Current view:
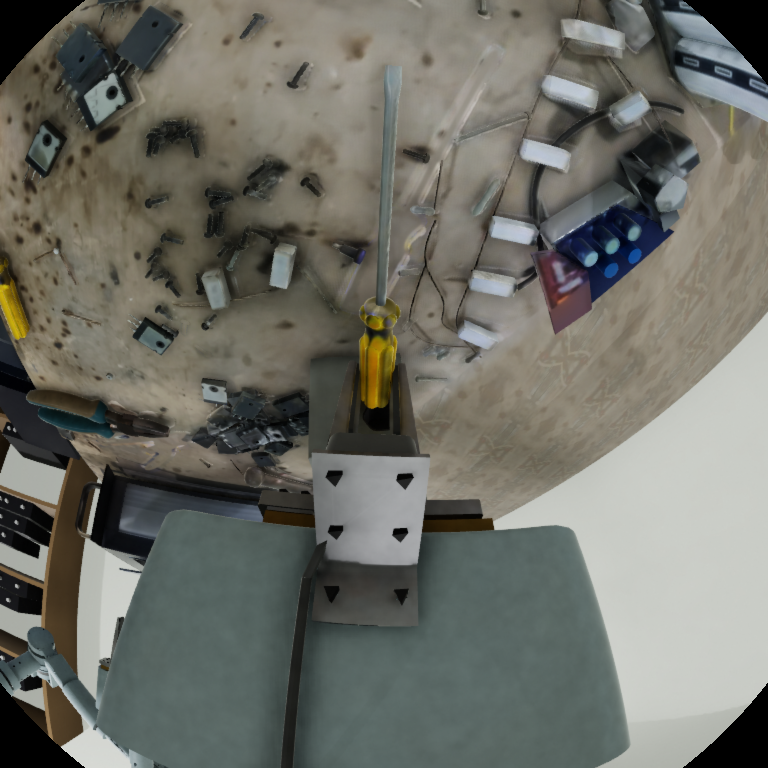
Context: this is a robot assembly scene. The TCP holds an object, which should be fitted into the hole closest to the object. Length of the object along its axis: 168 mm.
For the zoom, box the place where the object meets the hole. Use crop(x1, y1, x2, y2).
crop(280, 250, 470, 440)
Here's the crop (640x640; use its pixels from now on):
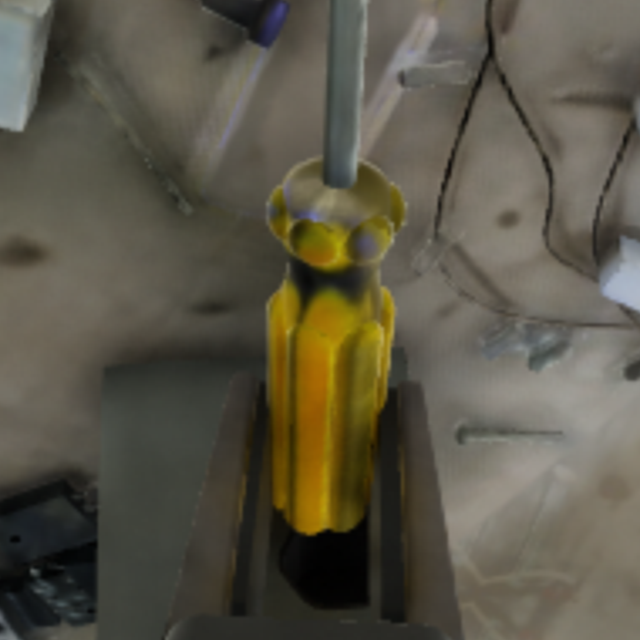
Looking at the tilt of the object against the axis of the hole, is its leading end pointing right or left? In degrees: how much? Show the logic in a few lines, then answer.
Leading end at (321, 501)
50 mm back along its center line: (332, 291)
If it were straight, that would be at (326, 295)
The difference has a component of 5.4 px right
At about 7.0 px/mm, that's 5.4 / 7.0 = 0.8 mm
Its back end leans asin(0.8 / 50) = 1° that way, so its leading end points left
Answer: Left, 1°
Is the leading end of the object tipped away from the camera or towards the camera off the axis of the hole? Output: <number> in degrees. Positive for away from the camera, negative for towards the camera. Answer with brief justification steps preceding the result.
If it were straight, the object would be seen about 36° from end-on
It's seen about 37° from end-on
Its back end leans 37 - 36 = 1° away from the camera, so its leading end points towards the camera
Answer: -1
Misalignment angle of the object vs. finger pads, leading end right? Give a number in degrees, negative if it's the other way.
-1
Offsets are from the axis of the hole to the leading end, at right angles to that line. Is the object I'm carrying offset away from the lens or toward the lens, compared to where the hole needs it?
It's offset away from the lens.
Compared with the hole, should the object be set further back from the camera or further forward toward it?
Further forward
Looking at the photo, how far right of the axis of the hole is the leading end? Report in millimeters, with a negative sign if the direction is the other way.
-3.8
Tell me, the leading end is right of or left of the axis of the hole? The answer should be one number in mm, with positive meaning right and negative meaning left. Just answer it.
-3.8
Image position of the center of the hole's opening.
(340, 558)
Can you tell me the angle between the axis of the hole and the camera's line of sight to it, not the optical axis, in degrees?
33°
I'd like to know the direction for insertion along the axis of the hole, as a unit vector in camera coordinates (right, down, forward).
[-0.03, 0.62, 0.78]
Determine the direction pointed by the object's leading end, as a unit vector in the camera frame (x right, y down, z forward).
[-0.05, 0.63, 0.77]
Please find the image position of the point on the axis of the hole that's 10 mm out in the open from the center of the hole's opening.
(341, 526)
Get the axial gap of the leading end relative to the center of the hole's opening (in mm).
9.2 mm
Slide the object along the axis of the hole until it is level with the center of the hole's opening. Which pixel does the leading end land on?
(320, 531)
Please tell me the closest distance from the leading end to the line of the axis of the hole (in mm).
6.9 mm
